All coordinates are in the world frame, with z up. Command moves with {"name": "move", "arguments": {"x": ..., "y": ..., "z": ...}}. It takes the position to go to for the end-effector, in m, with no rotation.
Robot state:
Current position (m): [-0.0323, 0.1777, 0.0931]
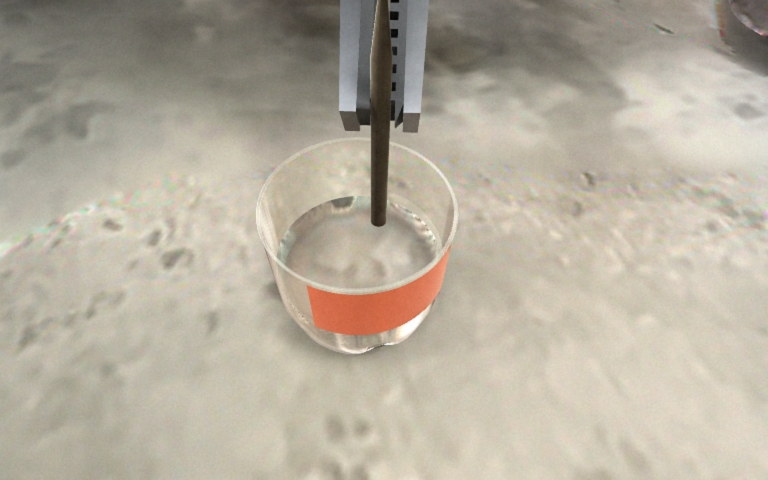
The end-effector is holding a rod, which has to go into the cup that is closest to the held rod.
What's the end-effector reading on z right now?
0.0931
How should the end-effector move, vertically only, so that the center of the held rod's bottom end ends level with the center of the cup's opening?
{"name": "move", "arguments": {"x": -0.0323, "y": 0.1777, "z": 0.0916}}
